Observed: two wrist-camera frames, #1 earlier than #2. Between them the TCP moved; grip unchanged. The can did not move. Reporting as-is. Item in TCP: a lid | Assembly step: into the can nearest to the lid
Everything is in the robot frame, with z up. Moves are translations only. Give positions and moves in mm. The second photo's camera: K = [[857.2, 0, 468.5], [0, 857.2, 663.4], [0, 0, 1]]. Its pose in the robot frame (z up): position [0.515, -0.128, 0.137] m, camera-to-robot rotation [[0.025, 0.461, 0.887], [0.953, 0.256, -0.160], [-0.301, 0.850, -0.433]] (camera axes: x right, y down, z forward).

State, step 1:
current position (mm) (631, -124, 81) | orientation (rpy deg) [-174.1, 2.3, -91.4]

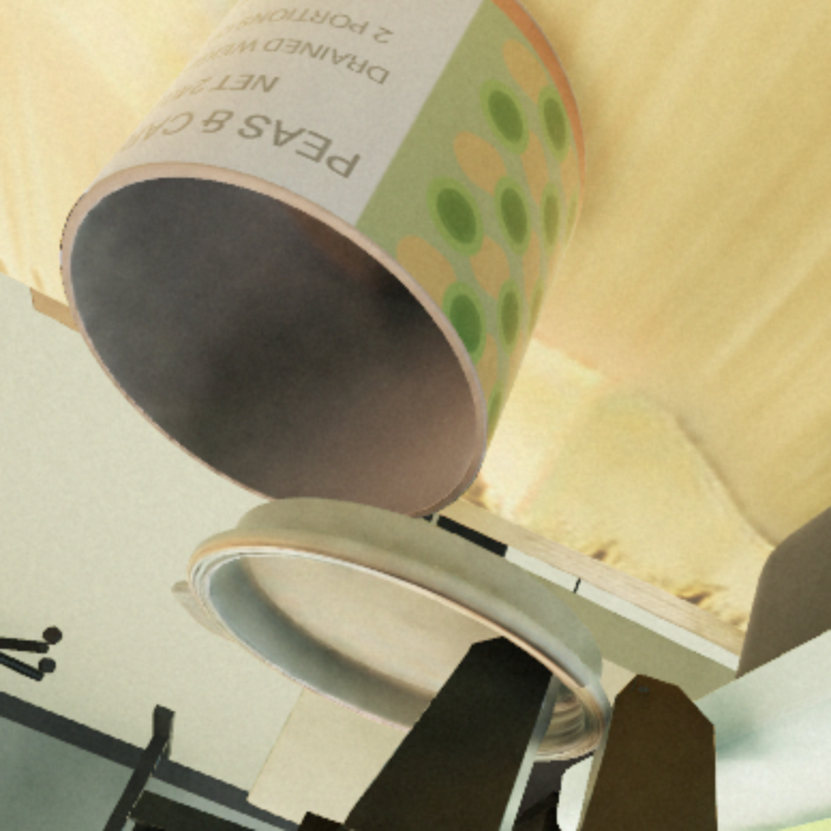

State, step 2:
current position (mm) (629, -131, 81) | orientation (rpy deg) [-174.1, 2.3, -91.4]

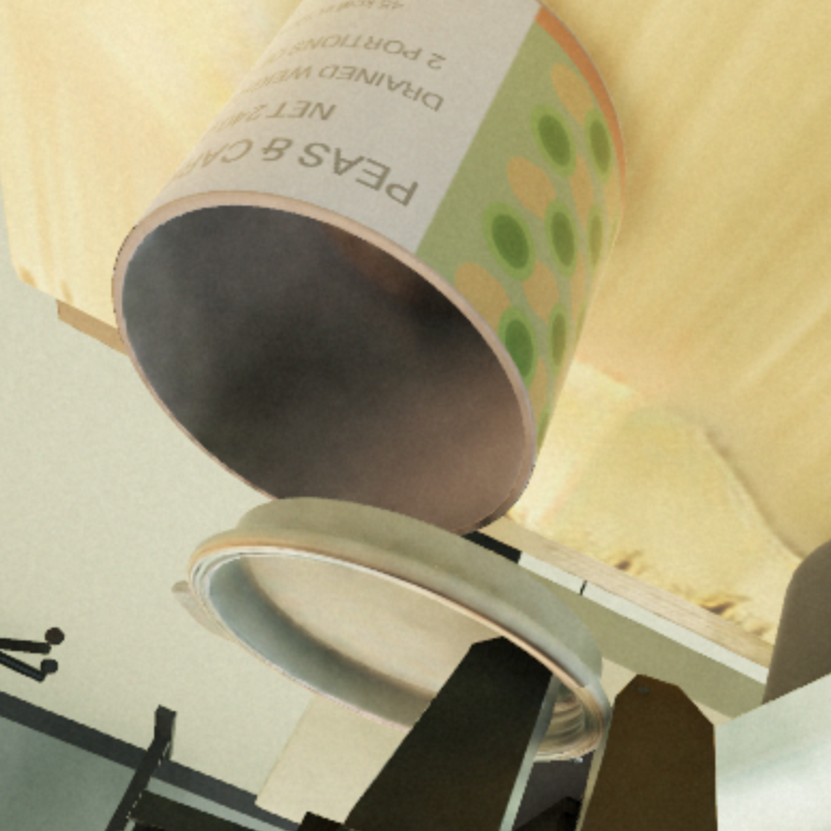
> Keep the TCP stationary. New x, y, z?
(629, -131, 81)
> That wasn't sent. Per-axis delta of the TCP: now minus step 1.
(-2, -7, 0)
